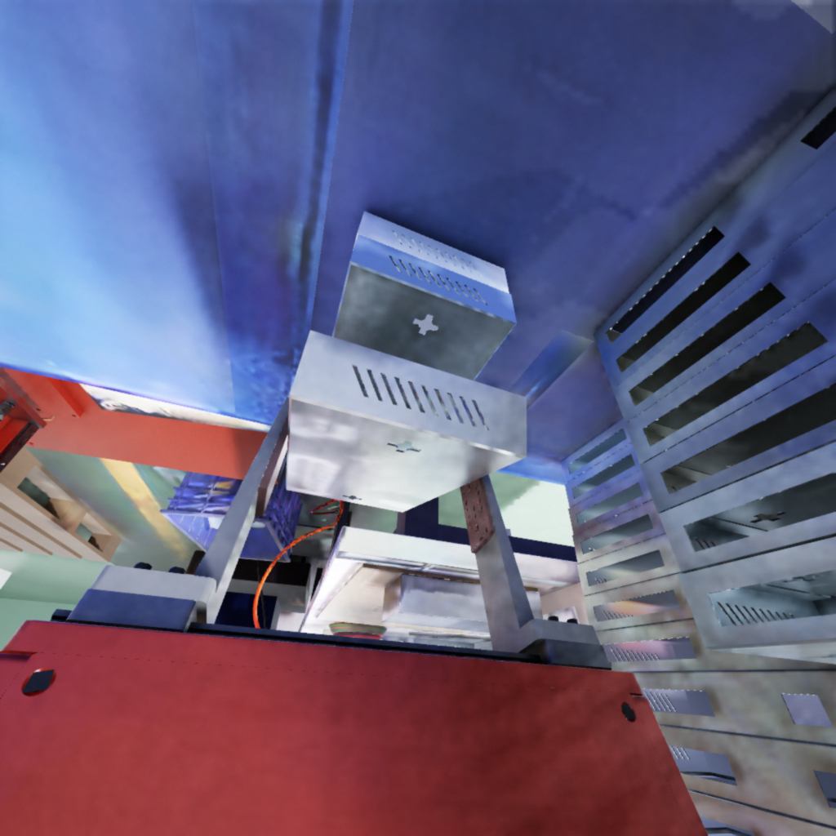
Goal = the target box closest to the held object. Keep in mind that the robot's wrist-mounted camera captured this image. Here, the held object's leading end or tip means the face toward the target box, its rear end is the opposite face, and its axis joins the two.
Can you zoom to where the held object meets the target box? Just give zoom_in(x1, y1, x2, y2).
zoom_in(110, 90, 580, 560)
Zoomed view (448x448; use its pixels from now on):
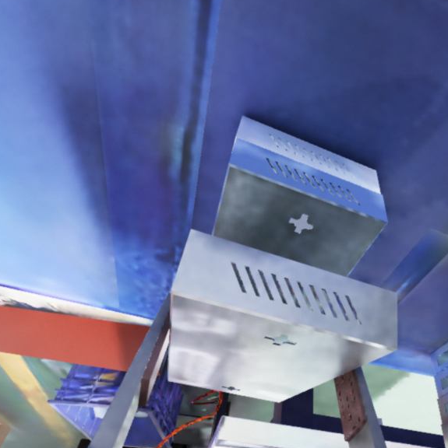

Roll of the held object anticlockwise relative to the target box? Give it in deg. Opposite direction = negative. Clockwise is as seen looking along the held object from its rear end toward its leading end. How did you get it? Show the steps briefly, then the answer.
Across its leading end, its midline runs from [181, 308] to [322, 344]
Matched to the target box, that would run from [181, 308] to [322, 344]
So it's rolled about 0°
Answer: 0

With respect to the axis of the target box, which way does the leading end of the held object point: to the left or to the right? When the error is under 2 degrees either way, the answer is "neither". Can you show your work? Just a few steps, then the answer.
Leading end at [256, 327]
20 mm back along its center line: [250, 357]
If it were straight, that would be at [252, 355]
The difference has a component of 1.6 px to the left
At about 1.68 px/mm, that's 1.6 / 1.68 = 1.0 mm
Its rear end leans asin(1.0 / 20) = 3° that way, so its leading end points to the right
Answer: Right

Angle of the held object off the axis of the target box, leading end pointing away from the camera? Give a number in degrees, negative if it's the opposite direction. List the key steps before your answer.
If it were straight, the held object would be seen about 56° from end-on
It's seen about 68° from end-on
Its rear end leans 68 - 56 = 12° further from the camera, so its leading end points nearer to the camera
Answer: -12

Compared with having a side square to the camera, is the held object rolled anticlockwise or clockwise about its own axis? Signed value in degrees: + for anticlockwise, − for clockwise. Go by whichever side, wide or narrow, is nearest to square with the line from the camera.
-10

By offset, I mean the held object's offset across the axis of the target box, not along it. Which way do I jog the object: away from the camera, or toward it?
away

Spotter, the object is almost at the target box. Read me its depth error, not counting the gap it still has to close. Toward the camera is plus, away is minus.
+6.2 mm
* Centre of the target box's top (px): [267, 289]
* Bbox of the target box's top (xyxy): [187, 163, 389, 356]
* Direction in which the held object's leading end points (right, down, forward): [0.13, -0.90, 0.42]
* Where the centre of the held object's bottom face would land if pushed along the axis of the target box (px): [262, 282]
